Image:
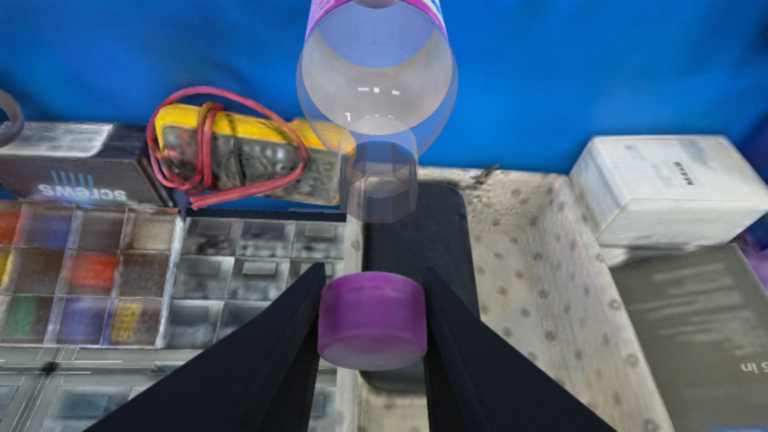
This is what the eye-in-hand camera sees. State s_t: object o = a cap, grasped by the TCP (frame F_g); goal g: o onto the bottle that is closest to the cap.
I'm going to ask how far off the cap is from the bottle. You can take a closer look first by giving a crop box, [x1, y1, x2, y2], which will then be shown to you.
[190, 100, 510, 420]
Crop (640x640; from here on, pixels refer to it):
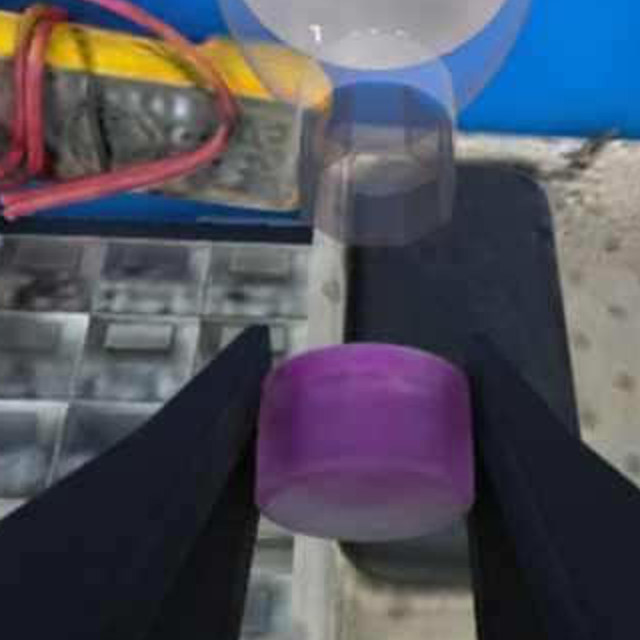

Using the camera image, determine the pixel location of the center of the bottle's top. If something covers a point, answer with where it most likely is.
(376, 200)

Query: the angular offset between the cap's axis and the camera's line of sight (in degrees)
64°

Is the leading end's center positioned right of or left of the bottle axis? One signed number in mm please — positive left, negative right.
1.8

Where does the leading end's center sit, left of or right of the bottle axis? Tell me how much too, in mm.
left, 1.8 mm

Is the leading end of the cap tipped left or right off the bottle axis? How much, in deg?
0°

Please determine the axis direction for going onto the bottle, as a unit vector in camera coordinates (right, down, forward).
[-0.02, -0.80, 0.60]

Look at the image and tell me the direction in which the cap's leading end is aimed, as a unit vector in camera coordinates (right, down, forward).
[-0.01, -0.79, 0.61]

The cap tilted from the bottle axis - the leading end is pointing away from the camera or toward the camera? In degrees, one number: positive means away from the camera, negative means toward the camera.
1

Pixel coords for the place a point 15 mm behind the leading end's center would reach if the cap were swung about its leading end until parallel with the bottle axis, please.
(365, 497)

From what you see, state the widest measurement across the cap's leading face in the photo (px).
208 px

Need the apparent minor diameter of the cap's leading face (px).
93 px

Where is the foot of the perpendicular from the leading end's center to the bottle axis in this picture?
(378, 345)

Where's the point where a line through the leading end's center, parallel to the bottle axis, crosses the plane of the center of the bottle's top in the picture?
(365, 256)

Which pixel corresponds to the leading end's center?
(365, 393)

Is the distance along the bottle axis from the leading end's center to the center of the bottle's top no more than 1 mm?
no

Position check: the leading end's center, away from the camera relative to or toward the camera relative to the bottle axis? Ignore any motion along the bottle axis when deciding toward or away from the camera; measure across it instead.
away
